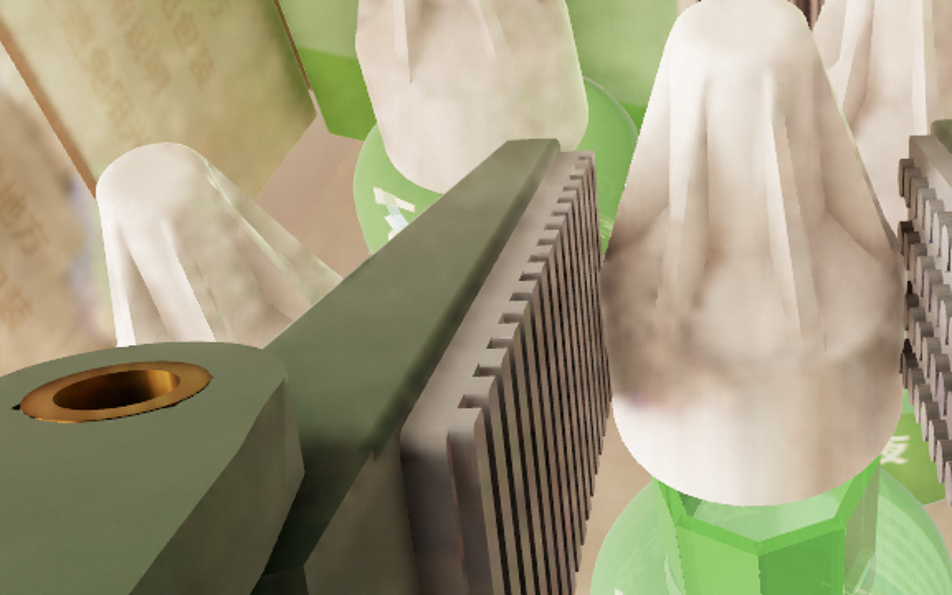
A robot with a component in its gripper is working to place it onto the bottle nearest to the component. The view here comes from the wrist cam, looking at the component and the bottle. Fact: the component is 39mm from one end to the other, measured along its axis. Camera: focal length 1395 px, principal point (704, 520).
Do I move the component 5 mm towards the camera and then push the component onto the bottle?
No. Swing the component's upper end 5° towards the camera, pivoting on its bottom. Then make that move, and push it straight on.
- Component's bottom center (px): (757, 395)
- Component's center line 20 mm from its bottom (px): (749, 229)
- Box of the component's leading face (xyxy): [614, 295, 902, 507]
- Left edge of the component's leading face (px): (613, 403)
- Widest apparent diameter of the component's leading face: 289 px
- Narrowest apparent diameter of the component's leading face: 211 px
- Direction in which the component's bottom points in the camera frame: [0.06, 0.61, 0.79]
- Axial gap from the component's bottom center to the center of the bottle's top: 2 mm
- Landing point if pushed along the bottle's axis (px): (758, 410)
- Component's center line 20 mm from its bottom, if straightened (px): (747, 243)
